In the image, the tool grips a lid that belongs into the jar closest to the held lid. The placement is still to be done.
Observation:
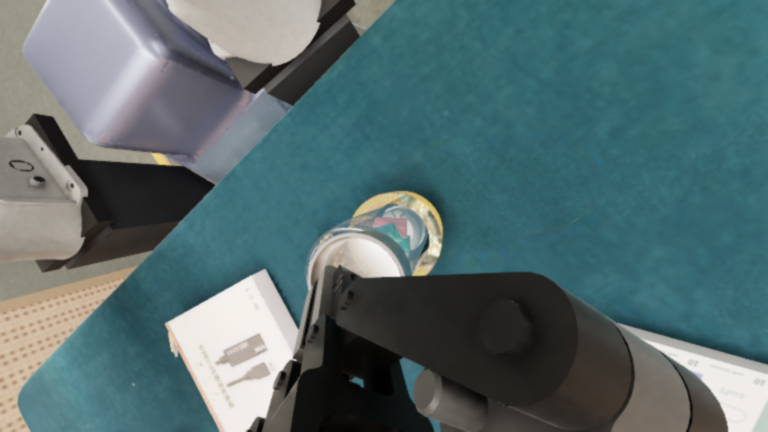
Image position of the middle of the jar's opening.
(351, 276)

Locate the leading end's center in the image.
(369, 273)

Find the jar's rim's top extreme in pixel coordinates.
(350, 231)

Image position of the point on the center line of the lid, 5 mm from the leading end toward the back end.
(366, 275)

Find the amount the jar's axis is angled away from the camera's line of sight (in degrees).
27

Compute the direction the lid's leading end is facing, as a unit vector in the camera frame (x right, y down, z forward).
[0.28, -0.07, 0.96]

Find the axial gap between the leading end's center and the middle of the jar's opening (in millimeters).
10.0

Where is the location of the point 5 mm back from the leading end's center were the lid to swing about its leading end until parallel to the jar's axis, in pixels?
(366, 276)

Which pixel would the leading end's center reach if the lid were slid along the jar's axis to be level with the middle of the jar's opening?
(374, 267)

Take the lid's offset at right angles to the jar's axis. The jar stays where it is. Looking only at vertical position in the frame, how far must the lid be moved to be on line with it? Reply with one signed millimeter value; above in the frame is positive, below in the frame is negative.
-6.3 mm

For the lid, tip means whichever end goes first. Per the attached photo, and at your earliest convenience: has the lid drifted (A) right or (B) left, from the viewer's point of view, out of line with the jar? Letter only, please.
A

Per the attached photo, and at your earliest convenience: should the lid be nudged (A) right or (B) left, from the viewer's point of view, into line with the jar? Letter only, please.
B

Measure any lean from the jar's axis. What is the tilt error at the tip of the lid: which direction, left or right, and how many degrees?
Right, 3°

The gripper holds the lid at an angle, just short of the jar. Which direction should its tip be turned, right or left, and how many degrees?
Left, 3 degrees
